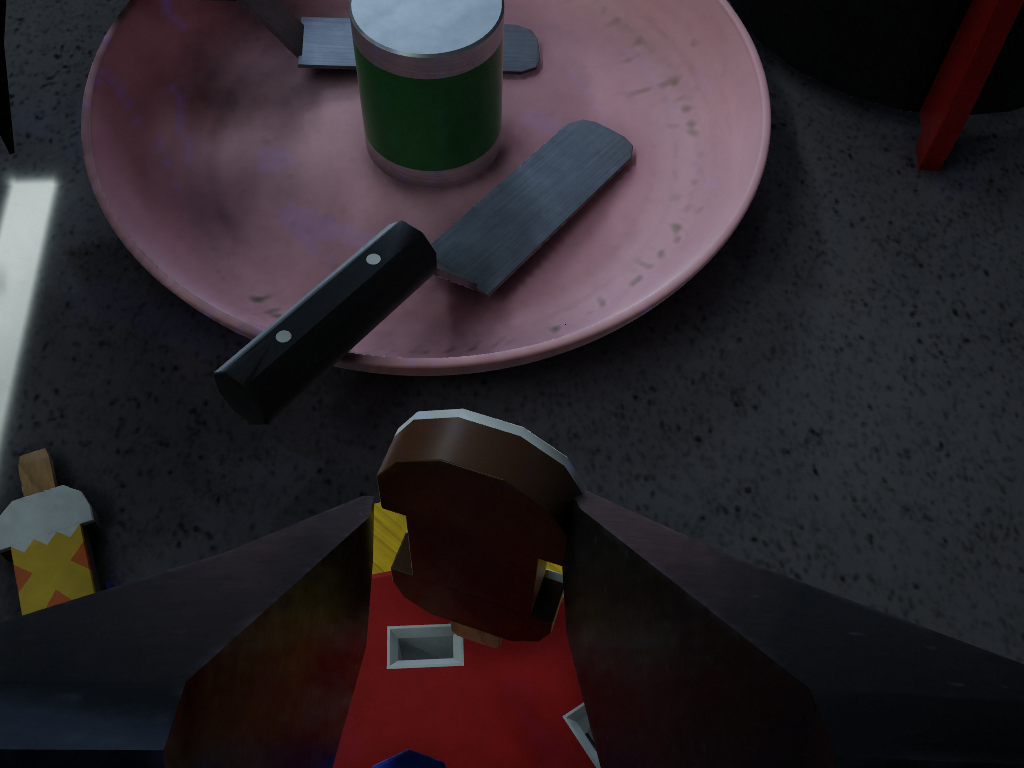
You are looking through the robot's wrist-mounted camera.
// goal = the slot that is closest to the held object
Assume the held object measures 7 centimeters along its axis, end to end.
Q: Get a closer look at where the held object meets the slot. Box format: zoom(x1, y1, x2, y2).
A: zoom(270, 468, 570, 768)
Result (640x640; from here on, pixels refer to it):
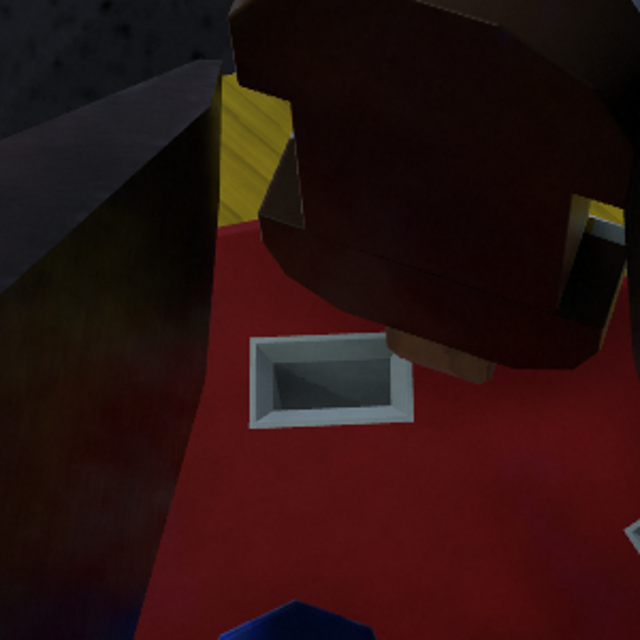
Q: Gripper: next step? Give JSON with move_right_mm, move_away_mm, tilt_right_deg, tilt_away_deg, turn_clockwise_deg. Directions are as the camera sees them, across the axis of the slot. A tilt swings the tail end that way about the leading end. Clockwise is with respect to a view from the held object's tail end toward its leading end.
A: {"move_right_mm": -9.5, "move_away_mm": 2.6, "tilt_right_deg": -1, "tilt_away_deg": -1, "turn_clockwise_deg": -21}
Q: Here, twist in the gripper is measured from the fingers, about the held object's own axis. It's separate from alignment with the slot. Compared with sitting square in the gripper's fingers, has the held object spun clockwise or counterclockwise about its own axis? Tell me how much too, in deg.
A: Clockwise, 19°
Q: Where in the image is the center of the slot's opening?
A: [331, 379]
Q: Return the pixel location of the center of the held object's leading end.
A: [442, 364]
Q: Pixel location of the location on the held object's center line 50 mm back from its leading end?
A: [449, 100]
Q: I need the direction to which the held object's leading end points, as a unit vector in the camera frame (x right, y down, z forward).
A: [-0.04, 0.54, 0.84]
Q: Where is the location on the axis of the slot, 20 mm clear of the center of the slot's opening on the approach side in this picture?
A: [320, 297]
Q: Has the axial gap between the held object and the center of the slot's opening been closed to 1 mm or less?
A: No
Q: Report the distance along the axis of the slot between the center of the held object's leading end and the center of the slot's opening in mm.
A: 9.2 mm
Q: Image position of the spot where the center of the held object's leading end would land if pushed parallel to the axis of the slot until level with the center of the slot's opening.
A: [443, 399]
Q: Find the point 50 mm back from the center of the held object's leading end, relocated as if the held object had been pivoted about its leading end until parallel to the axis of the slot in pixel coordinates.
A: [442, 107]
